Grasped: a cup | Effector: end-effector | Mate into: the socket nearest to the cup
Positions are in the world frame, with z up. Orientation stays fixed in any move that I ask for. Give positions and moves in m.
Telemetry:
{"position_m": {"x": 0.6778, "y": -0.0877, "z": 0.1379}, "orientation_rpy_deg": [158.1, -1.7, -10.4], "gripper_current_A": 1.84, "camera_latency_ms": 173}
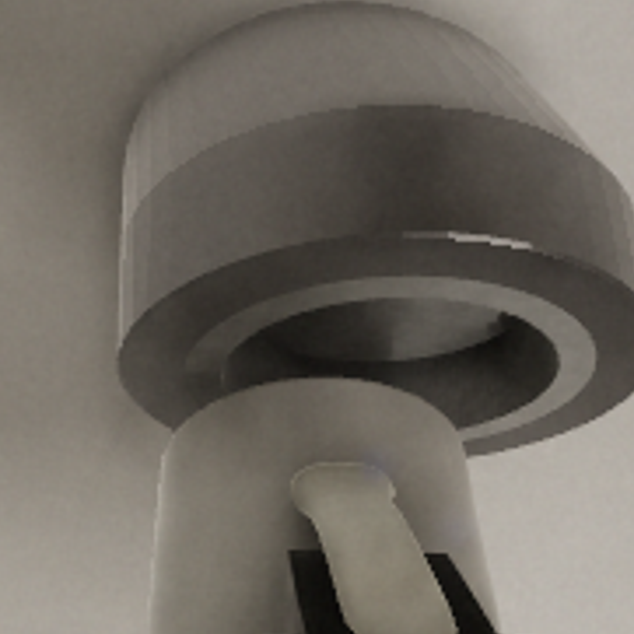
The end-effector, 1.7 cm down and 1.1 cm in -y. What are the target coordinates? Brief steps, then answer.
Now at {"x": 0.6778, "y": -0.0877, "z": 0.1379}
Move by {"x": 0.0000, "y": -0.0110, "z": -0.0170}
x: 0.6778 + 0.0000 = 0.6778
y: -0.0877 - 0.0110 = -0.0987
z: 0.1379 - 0.0170 = 0.1209
Answer: {"x": 0.6778, "y": -0.0987, "z": 0.1209}
